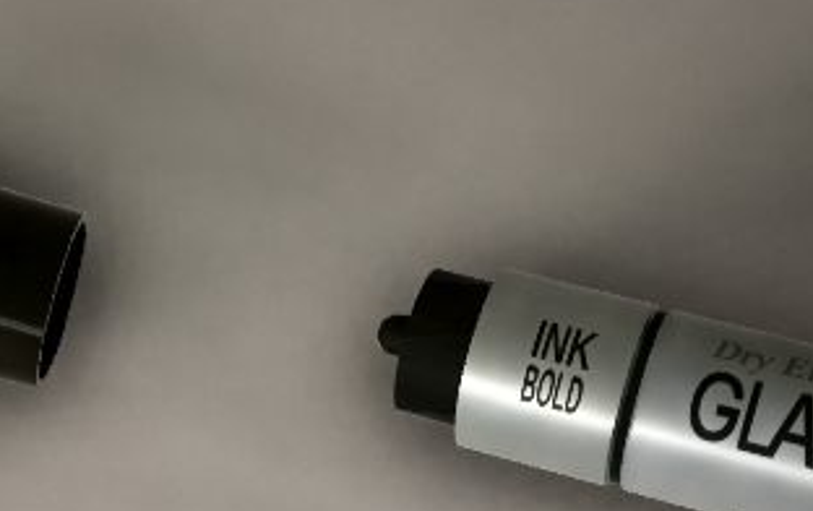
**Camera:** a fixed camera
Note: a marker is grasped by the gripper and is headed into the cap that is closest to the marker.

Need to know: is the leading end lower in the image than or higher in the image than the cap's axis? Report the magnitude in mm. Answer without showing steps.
higher, 4.9 mm

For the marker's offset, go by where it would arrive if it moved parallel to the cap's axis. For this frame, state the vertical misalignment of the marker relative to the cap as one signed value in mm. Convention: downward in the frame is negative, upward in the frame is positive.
+4.9 mm

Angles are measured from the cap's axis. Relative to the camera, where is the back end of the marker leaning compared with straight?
Toward the camera

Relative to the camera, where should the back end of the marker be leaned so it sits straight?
Away from the camera

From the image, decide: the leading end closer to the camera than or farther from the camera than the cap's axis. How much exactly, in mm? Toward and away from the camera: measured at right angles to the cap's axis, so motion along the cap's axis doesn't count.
farther, 4.5 mm
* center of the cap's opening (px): (62,301)
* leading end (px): (377,329)
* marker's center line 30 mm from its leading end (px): (713,417)
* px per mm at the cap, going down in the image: 11.3
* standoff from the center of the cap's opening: 27.7 mm
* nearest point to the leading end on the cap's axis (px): (365,383)
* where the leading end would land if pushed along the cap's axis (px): (81,249)
